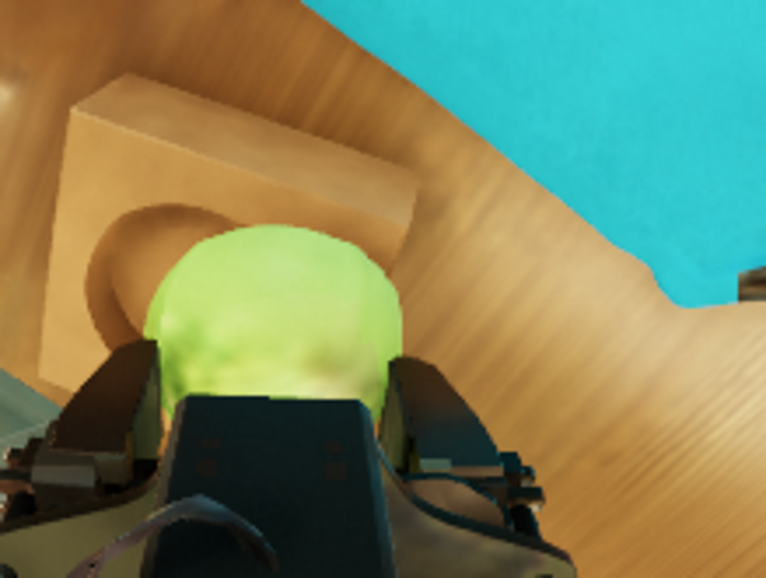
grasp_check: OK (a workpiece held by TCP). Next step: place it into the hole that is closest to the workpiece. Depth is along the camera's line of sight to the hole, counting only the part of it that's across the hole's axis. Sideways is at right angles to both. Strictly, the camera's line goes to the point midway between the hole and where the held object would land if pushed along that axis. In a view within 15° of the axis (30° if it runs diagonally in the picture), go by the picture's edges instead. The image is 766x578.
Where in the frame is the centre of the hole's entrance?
[192, 316]
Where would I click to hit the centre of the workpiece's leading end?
[276, 341]
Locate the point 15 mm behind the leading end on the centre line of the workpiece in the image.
[275, 379]
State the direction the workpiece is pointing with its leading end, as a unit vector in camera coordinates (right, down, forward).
[-0.06, -0.45, 0.89]
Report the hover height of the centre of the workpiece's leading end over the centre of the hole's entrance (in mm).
15.1
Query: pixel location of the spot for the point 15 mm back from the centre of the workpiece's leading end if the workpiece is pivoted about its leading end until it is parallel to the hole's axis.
[260, 377]
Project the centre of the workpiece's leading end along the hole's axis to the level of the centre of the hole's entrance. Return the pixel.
[290, 310]
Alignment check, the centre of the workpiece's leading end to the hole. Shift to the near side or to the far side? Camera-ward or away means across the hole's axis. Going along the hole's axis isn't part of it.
far side
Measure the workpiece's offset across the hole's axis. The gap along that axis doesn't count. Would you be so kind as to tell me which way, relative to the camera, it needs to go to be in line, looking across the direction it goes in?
Away from the camera
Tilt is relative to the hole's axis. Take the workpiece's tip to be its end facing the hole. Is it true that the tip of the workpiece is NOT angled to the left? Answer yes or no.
no
